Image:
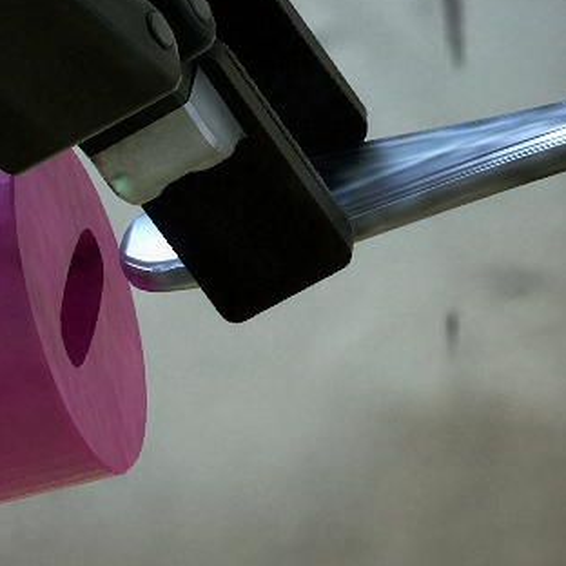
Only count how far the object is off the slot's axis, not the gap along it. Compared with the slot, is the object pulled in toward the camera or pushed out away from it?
Pulled in
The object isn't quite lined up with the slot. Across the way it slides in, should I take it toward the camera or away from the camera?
away
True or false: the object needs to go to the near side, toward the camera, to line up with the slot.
False
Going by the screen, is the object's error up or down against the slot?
The error is up on the screen.
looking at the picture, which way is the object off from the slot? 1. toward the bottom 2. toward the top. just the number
2
